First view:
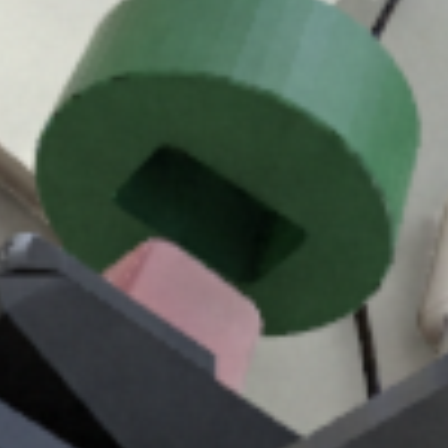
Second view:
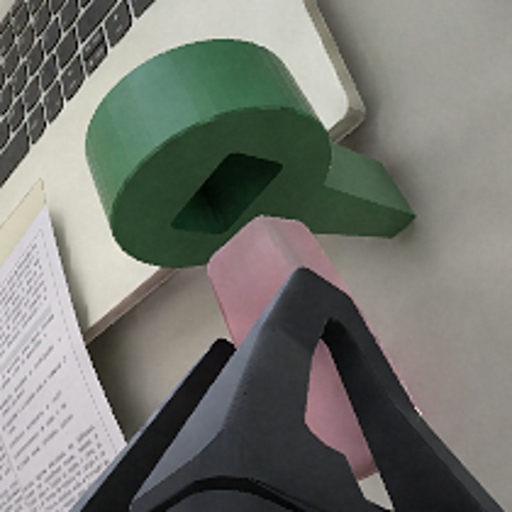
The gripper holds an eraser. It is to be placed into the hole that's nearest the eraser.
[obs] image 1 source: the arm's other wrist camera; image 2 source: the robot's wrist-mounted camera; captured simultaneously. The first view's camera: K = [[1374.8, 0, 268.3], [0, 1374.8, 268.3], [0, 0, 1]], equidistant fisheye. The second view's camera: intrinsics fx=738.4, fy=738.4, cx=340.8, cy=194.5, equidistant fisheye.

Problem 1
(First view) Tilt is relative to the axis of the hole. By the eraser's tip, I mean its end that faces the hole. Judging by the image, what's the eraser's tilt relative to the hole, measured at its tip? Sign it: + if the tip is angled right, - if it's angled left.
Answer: 4°
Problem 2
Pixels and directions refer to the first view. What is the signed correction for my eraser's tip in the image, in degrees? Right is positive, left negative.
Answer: -4°
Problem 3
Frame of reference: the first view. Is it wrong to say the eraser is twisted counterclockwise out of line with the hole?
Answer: Yes
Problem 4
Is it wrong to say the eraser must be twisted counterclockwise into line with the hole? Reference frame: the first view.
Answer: No
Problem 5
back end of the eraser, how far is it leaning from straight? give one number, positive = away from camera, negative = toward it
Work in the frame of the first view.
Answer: +3°
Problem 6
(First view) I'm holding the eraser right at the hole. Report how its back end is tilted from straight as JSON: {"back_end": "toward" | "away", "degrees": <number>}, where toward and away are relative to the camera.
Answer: {"back_end": "away", "degrees": 3}
